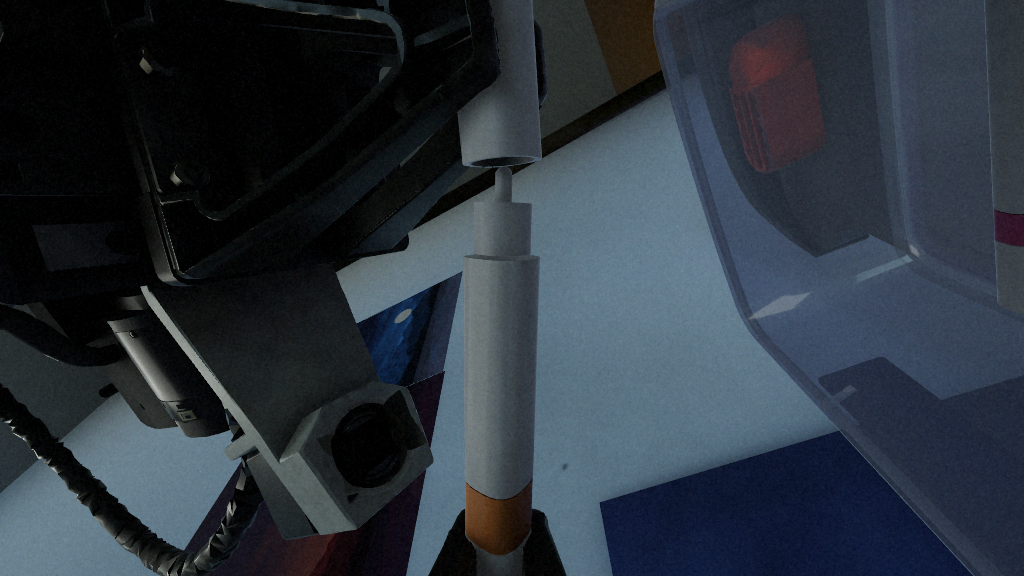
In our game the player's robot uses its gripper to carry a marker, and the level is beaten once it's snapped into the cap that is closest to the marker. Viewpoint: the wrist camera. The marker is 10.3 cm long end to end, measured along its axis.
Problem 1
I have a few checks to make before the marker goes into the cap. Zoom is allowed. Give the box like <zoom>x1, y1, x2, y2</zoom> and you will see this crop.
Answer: <zoom>310, 90, 620, 400</zoom>
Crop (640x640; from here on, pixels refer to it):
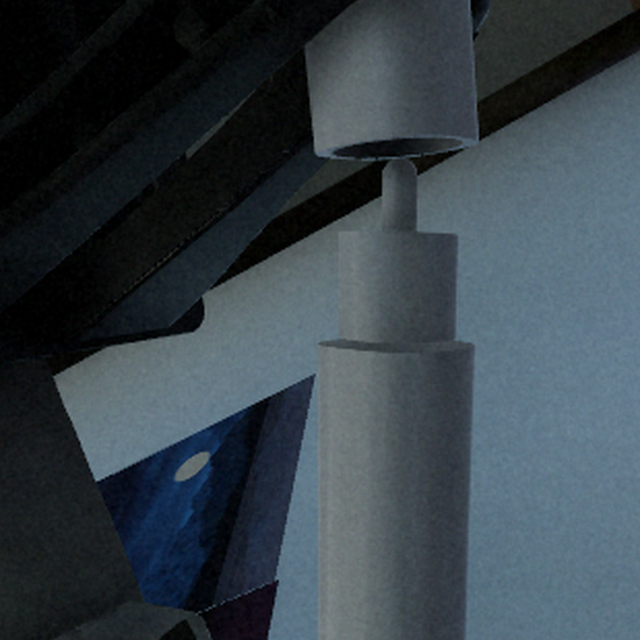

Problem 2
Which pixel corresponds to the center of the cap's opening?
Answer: (397, 148)

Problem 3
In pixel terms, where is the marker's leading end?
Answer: (400, 157)

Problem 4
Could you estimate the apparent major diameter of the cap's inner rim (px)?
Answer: 132 px

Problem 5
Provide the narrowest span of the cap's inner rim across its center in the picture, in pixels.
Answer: 18 px

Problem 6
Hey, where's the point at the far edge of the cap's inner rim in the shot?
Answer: (398, 156)

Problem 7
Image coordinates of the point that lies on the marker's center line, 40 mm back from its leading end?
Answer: (393, 602)

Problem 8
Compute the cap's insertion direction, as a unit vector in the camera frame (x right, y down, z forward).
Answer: [-0.08, -0.98, -0.20]

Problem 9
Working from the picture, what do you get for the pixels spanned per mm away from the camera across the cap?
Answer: 1.6

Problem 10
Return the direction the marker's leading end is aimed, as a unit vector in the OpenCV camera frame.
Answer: [0.02, -0.98, -0.19]

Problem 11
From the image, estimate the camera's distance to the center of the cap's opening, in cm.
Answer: 6.8 cm

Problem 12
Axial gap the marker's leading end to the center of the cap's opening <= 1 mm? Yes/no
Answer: yes

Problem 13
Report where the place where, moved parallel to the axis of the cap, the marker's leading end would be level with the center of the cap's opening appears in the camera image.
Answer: (399, 147)

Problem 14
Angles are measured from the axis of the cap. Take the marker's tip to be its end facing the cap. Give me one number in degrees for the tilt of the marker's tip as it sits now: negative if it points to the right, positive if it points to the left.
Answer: -6°

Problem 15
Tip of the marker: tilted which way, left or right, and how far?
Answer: 6° to the right

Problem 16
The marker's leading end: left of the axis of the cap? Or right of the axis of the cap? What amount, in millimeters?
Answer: right, 0.1 mm
